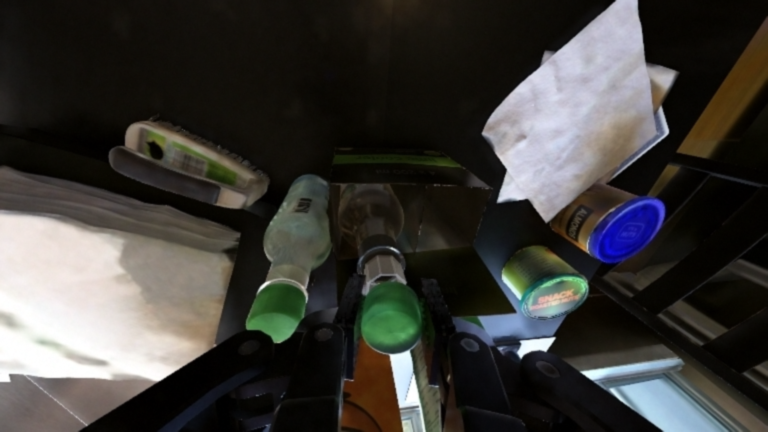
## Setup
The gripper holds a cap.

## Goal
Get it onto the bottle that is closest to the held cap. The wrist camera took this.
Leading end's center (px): [391, 304]
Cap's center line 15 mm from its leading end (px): [391, 329]
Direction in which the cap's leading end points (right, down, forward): [0.03, -0.30, 0.95]
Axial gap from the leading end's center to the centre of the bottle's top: 0.55 cm
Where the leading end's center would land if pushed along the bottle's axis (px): [389, 295]
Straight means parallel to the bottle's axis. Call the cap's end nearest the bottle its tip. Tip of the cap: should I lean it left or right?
Left.
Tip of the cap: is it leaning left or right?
Right.
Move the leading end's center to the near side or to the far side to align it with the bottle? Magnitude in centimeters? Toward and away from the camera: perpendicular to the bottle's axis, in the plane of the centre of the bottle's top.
Near side, 0.51 cm
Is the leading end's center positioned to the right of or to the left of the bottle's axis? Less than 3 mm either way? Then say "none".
none
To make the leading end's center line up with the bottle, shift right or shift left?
Left
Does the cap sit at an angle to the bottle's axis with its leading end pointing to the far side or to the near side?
Far side
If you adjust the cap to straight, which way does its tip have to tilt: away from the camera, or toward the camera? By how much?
Toward the camera, 13 degrees
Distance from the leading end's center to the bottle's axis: 0.52 cm
